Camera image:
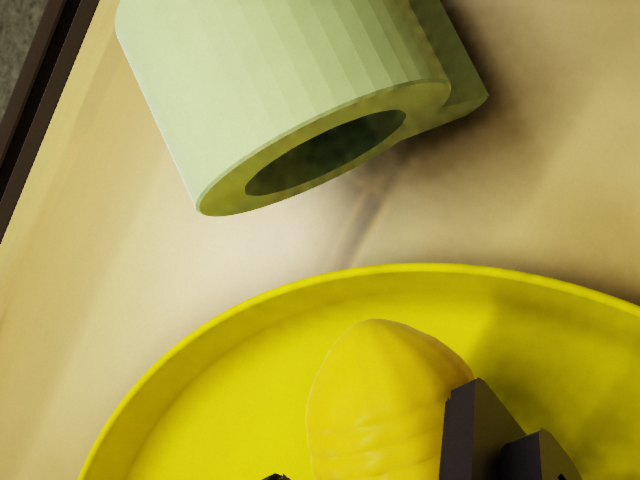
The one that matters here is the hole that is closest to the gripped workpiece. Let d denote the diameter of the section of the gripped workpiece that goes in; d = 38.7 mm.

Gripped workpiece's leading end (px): (362, 321)
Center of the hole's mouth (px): (325, 155)
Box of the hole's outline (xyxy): [245, 109, 405, 195]
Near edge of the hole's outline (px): (318, 134)
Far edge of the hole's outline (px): (331, 171)
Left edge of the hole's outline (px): (245, 193)
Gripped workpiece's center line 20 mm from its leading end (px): (393, 415)
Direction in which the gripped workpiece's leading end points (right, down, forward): [-0.32, -0.95, 0.08]
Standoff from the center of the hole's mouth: 36.4 mm
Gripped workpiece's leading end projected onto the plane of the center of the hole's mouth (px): (287, 164)
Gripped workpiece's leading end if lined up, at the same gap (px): (397, 304)
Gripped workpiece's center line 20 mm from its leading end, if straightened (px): (405, 411)
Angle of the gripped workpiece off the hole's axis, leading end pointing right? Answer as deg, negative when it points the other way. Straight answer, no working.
7
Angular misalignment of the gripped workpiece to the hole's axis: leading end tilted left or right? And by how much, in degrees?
7 degrees right
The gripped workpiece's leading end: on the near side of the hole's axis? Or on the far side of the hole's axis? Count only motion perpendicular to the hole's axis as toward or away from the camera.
Near side
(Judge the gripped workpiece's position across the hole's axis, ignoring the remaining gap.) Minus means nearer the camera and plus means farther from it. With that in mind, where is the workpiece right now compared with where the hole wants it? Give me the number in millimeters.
-7.9 mm
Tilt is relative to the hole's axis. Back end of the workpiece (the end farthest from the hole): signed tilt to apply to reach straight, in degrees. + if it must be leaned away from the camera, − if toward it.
-2°
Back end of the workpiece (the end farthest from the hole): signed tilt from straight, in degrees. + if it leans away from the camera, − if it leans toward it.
2°
